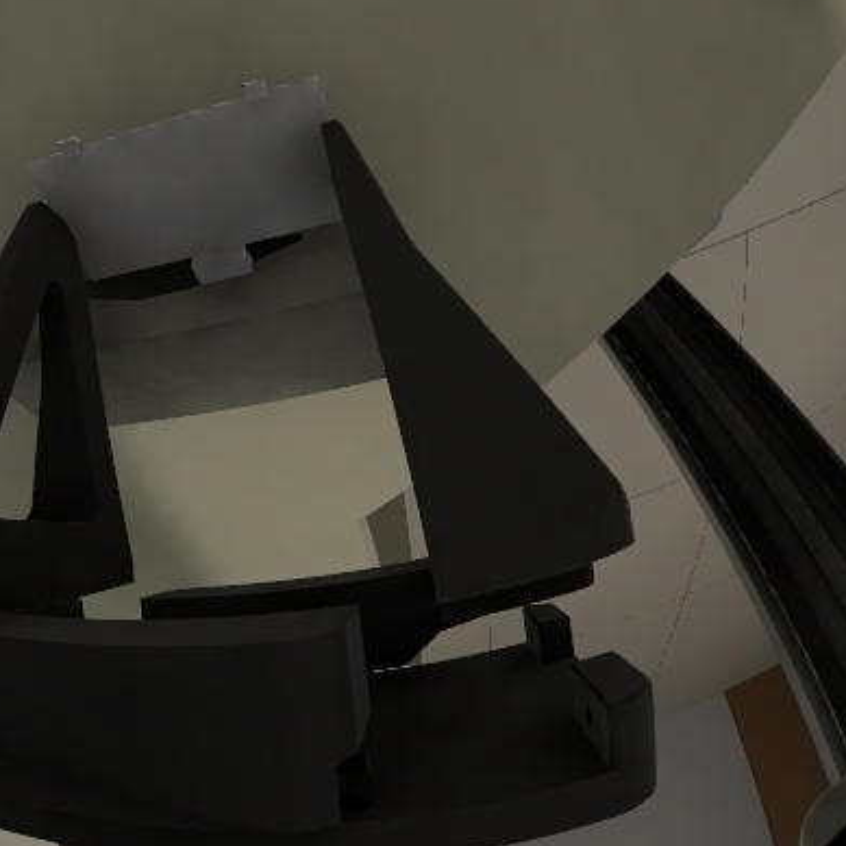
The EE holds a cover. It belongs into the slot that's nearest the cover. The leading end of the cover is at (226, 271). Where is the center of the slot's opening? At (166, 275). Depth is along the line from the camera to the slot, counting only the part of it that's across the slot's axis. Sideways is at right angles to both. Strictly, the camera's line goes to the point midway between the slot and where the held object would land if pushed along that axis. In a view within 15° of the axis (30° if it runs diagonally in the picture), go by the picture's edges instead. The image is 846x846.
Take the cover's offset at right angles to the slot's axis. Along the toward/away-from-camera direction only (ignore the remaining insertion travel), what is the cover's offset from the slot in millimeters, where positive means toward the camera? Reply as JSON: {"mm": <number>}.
{"mm": 12.6}
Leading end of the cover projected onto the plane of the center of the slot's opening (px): (233, 283)
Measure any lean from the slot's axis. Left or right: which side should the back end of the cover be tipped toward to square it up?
Left
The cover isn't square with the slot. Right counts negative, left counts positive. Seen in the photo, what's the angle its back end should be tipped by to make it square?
4°
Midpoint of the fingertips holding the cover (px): (183, 177)
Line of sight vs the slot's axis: 45 degrees
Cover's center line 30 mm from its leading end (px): (173, 153)
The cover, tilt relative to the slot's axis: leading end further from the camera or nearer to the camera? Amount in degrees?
Nearer, 9 degrees
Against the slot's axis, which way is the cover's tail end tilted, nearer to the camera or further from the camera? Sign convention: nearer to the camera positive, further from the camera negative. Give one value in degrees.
-9
